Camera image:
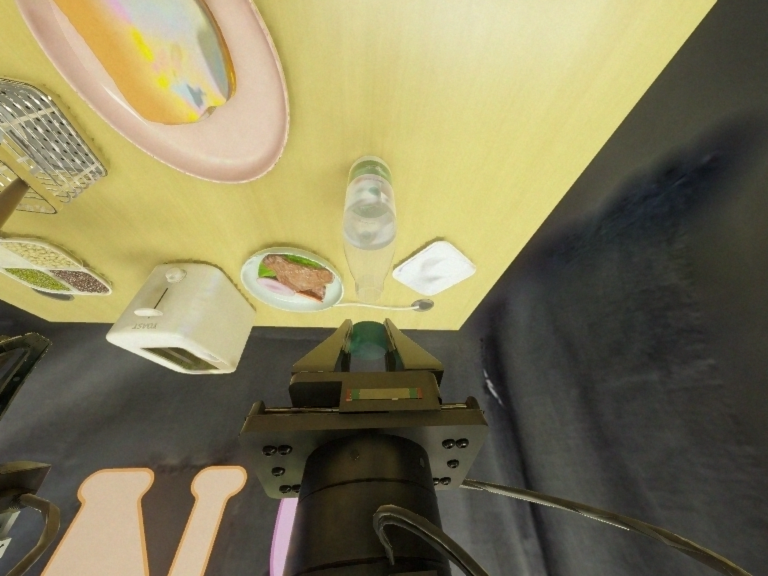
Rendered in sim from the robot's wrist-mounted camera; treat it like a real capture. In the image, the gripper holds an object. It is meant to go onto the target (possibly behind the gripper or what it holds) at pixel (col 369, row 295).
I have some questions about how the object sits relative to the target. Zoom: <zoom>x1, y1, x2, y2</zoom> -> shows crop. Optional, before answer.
<zoom>300, 260, 420, 380</zoom>
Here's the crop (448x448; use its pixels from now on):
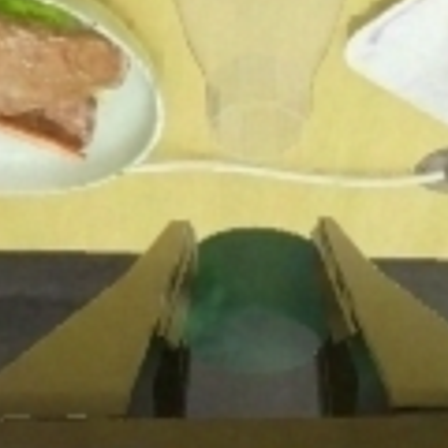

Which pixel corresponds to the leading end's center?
(256, 266)

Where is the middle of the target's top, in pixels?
(258, 132)

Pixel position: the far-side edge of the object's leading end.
(255, 301)

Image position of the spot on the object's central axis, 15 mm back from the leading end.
(254, 329)

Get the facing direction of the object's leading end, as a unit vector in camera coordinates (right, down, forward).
[-0.02, -0.75, 0.66]

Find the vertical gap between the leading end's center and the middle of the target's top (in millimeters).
32 mm

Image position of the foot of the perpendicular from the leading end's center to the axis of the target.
(257, 255)

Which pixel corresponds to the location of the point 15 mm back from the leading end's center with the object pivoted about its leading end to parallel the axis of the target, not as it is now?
(255, 331)

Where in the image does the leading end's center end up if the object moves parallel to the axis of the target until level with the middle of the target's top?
(257, 145)

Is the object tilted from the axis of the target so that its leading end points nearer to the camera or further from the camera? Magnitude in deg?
Further, 4 degrees

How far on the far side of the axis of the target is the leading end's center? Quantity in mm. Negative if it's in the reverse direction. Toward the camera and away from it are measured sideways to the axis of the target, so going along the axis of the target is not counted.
+5

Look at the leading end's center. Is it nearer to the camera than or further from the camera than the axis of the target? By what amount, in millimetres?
Further, 5 mm

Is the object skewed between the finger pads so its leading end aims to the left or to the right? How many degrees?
Right, 1 degree

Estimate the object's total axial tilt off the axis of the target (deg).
4 degrees
